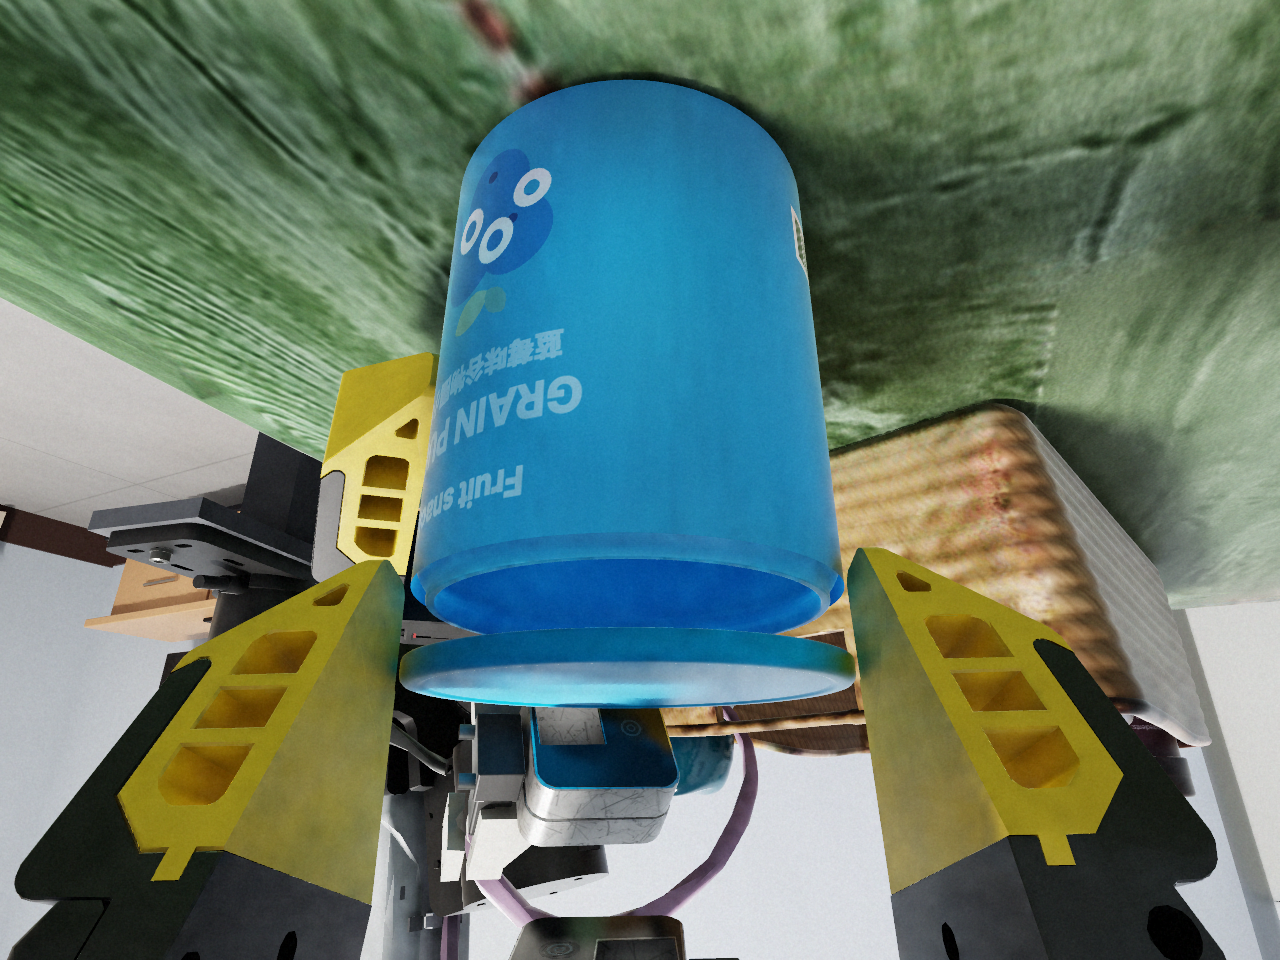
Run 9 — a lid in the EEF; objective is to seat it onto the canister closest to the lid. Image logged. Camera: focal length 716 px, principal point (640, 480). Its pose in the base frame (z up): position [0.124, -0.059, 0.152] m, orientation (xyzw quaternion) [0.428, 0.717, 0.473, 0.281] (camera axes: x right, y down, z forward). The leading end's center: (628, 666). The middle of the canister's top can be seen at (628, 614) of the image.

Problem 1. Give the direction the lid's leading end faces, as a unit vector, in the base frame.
[-0.02, -0.01, -1.00]

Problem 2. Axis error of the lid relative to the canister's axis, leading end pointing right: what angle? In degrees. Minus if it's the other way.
0

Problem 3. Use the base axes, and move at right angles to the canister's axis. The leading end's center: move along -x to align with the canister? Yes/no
yes

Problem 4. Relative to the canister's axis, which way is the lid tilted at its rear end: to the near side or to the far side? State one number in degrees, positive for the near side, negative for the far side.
-1

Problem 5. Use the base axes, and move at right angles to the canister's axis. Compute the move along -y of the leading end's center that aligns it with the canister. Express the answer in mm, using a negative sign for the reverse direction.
+3

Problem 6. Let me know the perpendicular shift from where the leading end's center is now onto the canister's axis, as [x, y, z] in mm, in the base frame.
[-6.4, -3.5, 0.0]

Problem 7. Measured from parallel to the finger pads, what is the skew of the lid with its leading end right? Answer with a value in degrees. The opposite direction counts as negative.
+1

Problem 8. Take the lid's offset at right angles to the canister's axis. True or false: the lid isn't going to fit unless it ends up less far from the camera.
True

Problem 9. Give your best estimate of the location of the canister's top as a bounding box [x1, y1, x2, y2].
[424, 556, 829, 649]

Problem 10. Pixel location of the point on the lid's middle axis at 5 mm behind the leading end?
(628, 689)

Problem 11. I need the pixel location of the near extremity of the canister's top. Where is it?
(628, 555)

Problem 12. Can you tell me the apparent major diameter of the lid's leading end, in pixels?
451

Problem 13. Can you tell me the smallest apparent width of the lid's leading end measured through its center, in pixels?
64

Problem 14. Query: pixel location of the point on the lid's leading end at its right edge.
(845, 666)

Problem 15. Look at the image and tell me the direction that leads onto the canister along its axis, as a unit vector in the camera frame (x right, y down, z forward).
[0.00, -0.92, 0.39]

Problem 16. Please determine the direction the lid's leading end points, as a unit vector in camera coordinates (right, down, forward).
[0.00, -0.93, 0.38]

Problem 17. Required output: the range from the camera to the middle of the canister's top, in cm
16.6 cm

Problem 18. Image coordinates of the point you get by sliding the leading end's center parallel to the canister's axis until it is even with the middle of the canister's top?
(628, 621)
